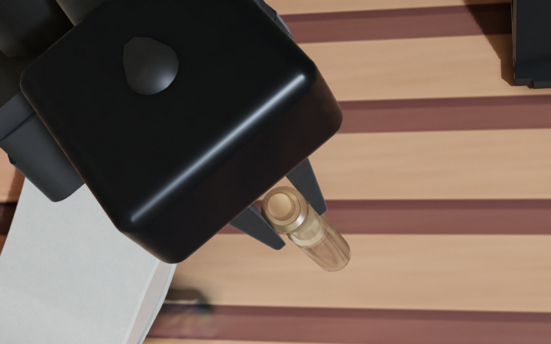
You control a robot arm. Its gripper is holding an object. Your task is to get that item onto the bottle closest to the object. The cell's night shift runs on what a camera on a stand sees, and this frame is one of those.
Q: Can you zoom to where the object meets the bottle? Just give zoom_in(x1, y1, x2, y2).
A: zoom_in(250, 150, 350, 250)
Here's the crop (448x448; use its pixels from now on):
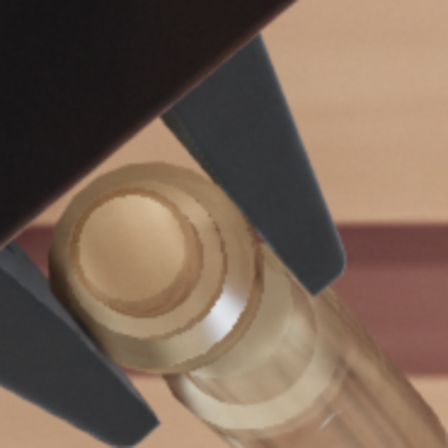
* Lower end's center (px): [165, 276]
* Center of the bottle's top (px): [219, 306]
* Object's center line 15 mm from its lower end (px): [149, 262]
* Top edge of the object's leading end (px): [164, 177]
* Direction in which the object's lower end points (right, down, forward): [0.08, 0.10, 0.99]
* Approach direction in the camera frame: [0.21, 0.25, 0.95]
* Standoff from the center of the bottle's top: 2.0 mm
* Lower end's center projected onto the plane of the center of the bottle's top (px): [171, 282]
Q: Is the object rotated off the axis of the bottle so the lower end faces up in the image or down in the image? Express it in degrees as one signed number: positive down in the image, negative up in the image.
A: -9
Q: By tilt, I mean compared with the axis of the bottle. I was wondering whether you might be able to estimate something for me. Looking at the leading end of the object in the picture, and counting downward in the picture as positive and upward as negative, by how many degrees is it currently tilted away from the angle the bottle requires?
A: -9°
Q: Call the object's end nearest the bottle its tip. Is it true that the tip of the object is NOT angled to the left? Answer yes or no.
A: no
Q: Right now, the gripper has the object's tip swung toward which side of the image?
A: Left
